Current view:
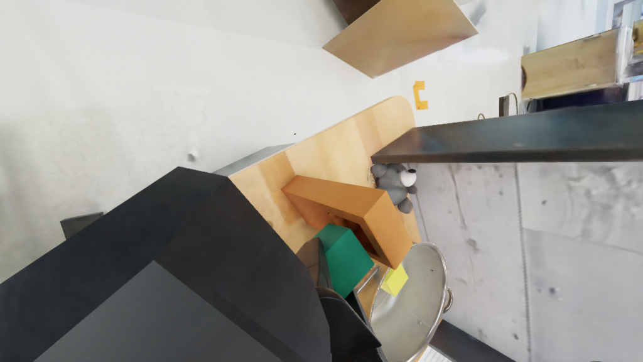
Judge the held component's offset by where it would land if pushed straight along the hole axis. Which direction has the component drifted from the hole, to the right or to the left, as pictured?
It has drifted to the right.

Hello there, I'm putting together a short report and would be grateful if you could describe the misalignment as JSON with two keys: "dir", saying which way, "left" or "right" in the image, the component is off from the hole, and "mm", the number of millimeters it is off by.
{"dir": "right", "mm": 2}

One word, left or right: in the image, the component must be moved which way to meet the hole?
left

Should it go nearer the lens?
Yes

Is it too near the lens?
No

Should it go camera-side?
Yes.

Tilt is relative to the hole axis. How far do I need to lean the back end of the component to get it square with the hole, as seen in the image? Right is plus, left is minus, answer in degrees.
4.2°
